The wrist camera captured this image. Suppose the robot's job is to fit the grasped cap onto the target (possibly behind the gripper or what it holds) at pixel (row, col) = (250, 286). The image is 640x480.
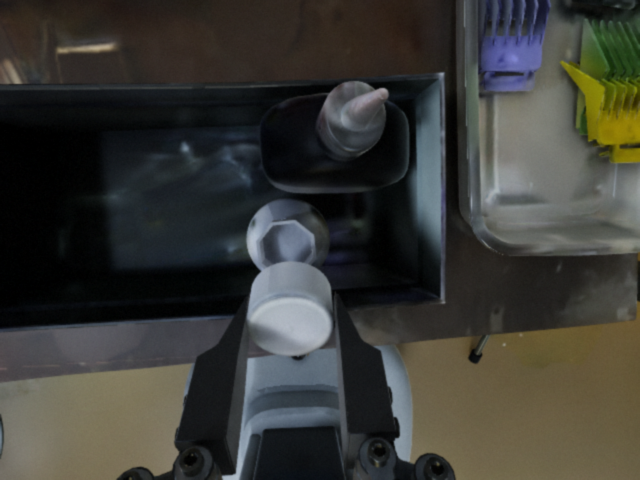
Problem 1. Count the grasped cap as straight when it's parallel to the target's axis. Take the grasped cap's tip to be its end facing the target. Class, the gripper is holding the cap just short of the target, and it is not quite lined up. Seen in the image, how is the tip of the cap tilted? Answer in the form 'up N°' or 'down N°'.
up 28°
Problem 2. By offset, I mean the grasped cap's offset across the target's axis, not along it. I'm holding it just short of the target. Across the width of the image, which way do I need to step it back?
To the left.
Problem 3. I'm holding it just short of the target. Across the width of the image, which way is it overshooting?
To the right.
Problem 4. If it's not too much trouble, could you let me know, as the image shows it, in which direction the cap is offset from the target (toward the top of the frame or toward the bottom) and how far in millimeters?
Toward the bottom of the frame, 14.6 mm
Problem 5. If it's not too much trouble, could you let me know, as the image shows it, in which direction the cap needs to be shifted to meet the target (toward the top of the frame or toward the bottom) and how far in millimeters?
Toward the top of the frame, 14.6 mm
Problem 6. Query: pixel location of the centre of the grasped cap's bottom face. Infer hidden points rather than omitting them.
(291, 293)
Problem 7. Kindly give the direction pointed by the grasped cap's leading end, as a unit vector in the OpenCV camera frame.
[-0.06, -0.56, 0.82]
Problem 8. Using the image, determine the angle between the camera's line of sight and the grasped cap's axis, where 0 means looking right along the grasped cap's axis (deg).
42°
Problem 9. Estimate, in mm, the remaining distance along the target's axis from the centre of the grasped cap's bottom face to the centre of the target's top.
Hard to tell from nearly end-on: probably 7 to 25 mm. A look from the side would help.
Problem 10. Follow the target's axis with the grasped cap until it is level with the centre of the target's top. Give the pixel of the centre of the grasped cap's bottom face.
(292, 282)
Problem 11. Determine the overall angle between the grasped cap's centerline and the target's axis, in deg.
28°
